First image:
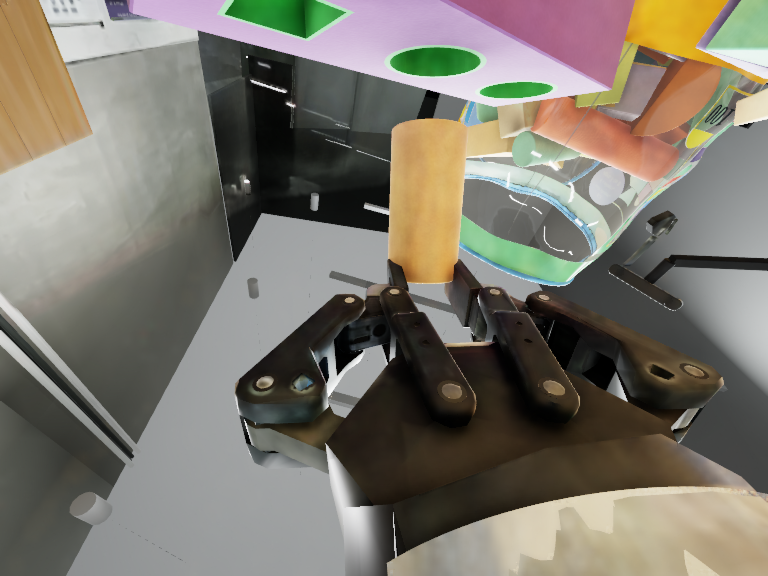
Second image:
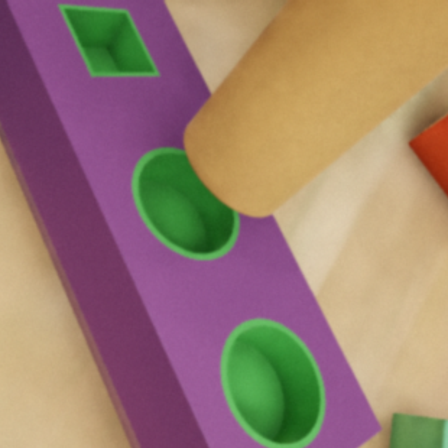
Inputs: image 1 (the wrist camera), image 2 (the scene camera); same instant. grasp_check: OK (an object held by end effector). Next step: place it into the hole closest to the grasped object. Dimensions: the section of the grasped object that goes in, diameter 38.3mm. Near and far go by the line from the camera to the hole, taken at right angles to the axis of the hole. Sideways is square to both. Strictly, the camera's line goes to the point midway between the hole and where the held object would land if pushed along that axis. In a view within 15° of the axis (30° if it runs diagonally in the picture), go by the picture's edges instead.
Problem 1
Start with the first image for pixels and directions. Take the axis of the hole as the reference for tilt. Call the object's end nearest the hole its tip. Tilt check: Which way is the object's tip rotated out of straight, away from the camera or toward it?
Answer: The tip is rotated 8° away from the camera.
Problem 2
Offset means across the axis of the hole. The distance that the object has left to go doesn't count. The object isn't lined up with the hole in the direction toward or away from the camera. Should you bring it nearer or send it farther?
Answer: Nearer
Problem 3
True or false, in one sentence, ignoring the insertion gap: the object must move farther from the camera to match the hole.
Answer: False, it must not move farther from the camera.
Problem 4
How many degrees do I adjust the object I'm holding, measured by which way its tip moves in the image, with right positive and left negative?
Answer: 2°
